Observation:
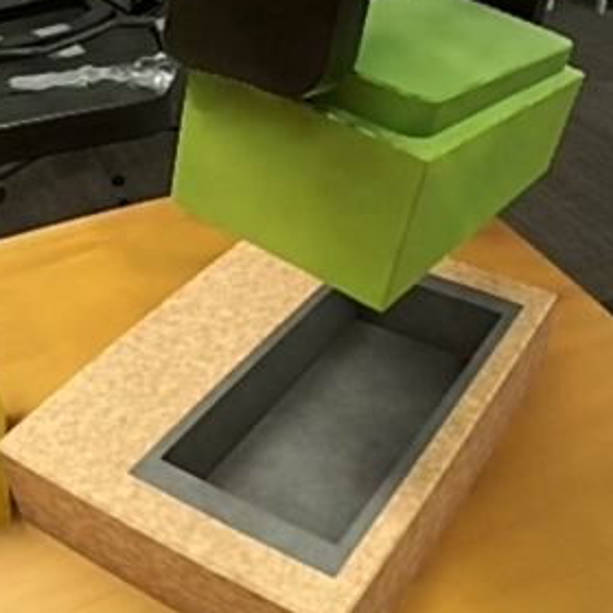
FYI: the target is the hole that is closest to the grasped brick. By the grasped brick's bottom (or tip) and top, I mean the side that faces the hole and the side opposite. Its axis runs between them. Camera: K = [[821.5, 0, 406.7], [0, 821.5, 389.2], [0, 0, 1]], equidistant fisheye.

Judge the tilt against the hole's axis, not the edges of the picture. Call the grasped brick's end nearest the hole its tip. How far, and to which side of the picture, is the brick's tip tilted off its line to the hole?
12° to the left

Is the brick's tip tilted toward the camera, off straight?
Yes.

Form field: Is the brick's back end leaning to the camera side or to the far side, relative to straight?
The back end leans 2° to the far side.

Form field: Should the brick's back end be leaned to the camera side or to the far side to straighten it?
The back end should be leaned 2° to the camera side.

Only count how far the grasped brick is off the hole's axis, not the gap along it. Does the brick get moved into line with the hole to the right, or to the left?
left

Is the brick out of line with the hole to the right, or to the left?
right
